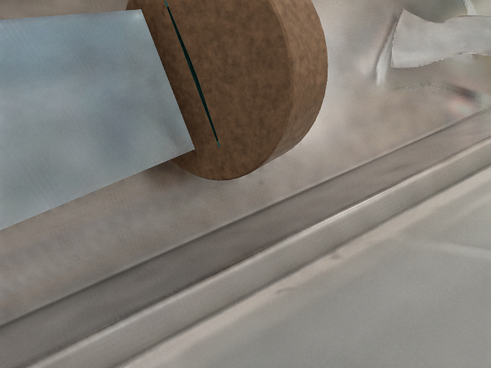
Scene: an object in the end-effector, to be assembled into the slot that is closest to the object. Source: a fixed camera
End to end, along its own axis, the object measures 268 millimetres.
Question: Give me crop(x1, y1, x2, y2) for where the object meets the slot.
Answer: crop(20, 0, 270, 250)
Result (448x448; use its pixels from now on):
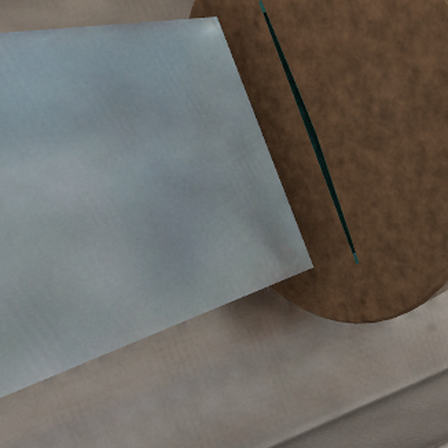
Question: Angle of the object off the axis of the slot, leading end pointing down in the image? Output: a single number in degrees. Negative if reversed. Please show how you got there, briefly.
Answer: Leading end at (266, 146)
30 mm back along its center line: (125, 179)
If it were straight, that would be at (131, 175)
The difference has a component of 3.0 px down in the image
At about 6.44 px/mm, that's 3.0 / 6.44 = 0.5 mm
Its back end leans asin(0.5 / 30) = 1° that way, so its leading end points up in the image
Answer: -1
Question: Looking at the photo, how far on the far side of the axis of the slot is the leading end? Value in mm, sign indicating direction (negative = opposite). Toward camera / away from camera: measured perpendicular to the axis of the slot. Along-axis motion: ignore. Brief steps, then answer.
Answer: Leading end at (266, 146), slot at (312, 135)
Gap along the axis ≈ 11.2 mm
Pushed straight in, it lands at (305, 137)
Its miss has a component of 6.9 px away from the camera
Scale that way ≈ 3.58 px/mm
Offset = 6.9 / 3.58 = 1.9 mm
Answer: 1.9
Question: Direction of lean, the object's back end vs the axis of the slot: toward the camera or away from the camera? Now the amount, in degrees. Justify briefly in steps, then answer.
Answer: If it were straight, the object would be seen about 47° from end-on
It's seen about 51° from end-on
Its back end leans 51 - 47 = 4° away from the camera, so its leading end points toward the camera
Answer: away, 4 deg
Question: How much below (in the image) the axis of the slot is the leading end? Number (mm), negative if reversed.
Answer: 0.2
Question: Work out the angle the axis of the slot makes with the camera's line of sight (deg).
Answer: 44 deg
